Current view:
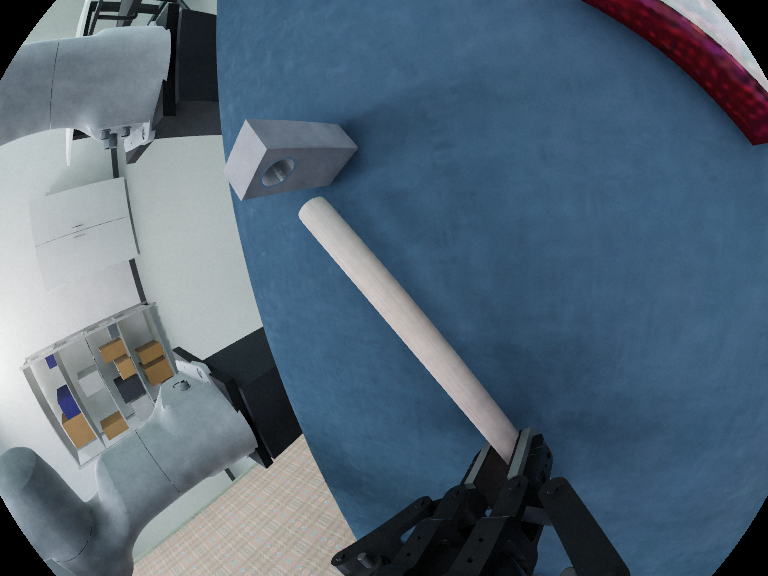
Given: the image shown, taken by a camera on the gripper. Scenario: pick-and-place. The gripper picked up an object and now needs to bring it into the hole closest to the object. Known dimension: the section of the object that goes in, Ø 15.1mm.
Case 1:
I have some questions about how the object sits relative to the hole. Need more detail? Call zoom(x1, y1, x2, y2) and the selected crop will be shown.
zoom(210, 80, 420, 290)
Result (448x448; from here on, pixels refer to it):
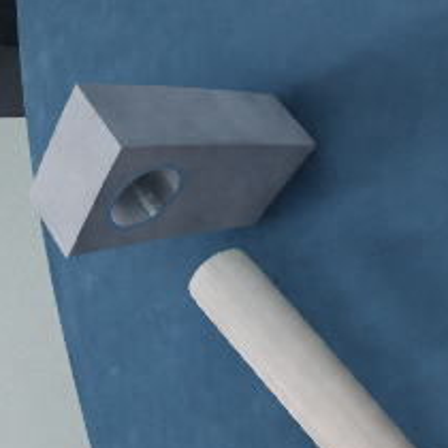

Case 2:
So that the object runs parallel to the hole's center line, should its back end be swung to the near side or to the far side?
Near side

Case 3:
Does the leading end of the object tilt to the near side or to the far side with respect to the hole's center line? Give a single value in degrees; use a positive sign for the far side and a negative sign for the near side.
-3.1

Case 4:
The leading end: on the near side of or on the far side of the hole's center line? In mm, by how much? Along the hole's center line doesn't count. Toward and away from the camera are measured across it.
Far side, 7 mm

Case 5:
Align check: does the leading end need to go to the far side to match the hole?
No

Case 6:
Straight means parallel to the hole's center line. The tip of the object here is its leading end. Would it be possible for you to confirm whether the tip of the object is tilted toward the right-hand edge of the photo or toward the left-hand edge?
It is tilted toward the left-hand edge.

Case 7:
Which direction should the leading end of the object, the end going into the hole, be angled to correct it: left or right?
right

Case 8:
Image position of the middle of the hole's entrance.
[145, 197]

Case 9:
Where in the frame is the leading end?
[212, 267]

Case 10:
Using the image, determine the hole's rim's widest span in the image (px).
80 px

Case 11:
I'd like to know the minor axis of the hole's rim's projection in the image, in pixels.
40 px

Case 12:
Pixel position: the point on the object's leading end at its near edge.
[205, 257]

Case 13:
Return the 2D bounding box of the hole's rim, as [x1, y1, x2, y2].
[111, 168, 179, 225]

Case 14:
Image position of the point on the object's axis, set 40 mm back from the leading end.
[329, 410]

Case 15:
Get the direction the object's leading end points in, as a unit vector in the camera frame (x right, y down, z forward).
[-0.64, -0.77, -0.02]

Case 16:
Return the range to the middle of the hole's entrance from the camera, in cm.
14.3 cm

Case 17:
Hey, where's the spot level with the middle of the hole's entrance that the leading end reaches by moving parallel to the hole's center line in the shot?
[165, 203]

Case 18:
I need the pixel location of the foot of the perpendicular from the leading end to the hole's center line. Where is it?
[193, 264]
